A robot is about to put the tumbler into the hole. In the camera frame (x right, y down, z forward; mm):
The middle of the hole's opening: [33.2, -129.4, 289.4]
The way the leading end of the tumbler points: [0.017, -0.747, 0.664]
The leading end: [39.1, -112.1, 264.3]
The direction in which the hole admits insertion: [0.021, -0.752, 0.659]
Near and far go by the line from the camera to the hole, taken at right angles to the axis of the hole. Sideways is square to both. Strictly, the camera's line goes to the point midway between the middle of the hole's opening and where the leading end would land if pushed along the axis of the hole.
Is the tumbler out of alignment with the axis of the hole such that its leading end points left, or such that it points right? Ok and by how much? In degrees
0°

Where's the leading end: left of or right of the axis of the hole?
right

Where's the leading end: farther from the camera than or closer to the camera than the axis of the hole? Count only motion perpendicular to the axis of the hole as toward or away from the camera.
closer

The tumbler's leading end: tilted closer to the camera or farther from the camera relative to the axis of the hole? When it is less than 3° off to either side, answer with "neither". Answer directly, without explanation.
neither
